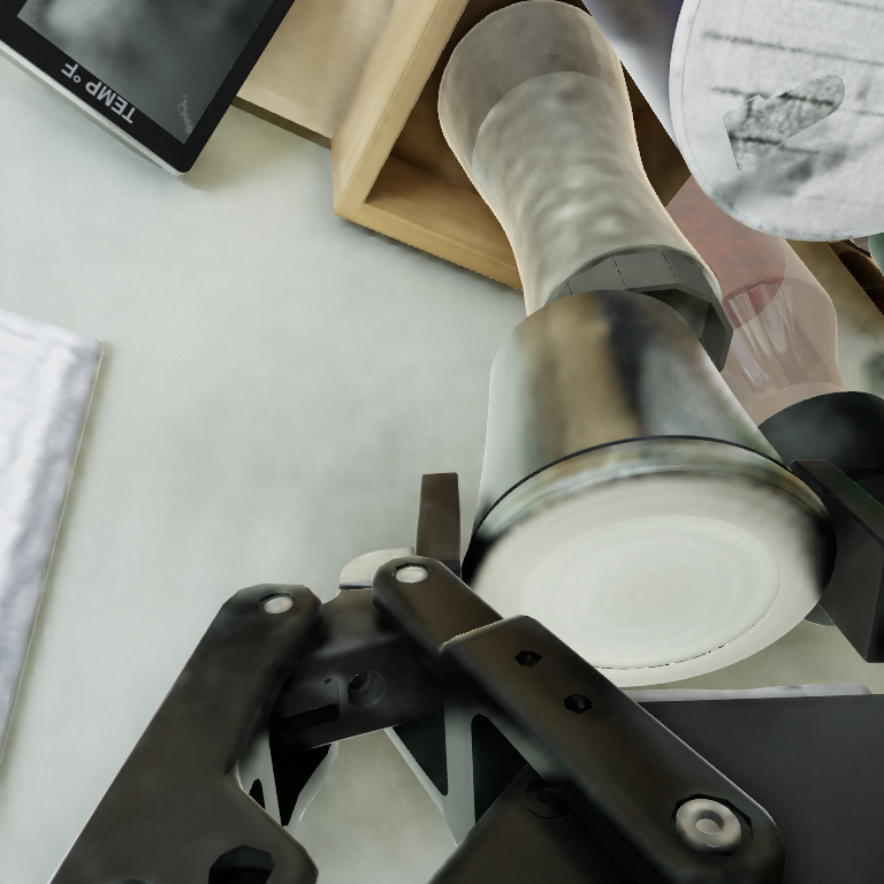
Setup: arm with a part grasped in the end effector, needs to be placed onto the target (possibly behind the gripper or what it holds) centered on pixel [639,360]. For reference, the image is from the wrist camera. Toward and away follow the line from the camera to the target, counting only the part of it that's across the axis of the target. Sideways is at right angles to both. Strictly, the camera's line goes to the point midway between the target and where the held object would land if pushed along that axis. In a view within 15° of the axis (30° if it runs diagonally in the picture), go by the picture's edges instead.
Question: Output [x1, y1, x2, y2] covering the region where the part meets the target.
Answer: [280, 250, 790, 760]
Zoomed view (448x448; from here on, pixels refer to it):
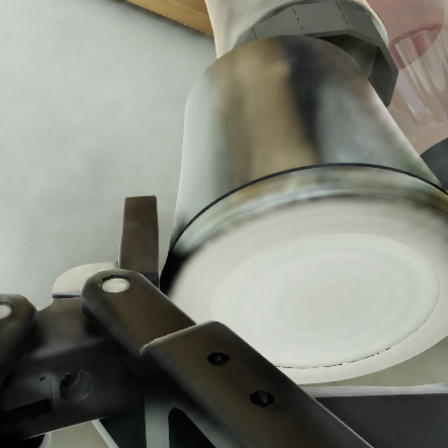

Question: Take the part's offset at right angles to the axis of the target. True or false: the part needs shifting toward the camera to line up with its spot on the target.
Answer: False

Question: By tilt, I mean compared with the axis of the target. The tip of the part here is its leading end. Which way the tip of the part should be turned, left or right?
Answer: It should be turned to the left.

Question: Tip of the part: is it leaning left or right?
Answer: Right.
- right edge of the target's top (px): (397, 65)
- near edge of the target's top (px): (295, 37)

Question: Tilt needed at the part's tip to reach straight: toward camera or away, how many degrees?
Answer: Toward, 5°

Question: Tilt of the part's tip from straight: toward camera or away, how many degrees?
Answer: Away, 5°
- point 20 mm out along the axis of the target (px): (338, 149)
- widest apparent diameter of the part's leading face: 188 px
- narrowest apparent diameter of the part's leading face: 140 px
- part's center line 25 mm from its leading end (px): (292, 179)
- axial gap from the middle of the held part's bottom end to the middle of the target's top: 5.5 mm
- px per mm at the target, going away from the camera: 2.6
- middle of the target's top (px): (316, 96)
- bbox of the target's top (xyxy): [236, 29, 396, 154]
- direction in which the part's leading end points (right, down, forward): [-0.02, -0.69, 0.72]
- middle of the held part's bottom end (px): (276, 112)
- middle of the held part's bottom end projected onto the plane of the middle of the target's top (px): (271, 98)
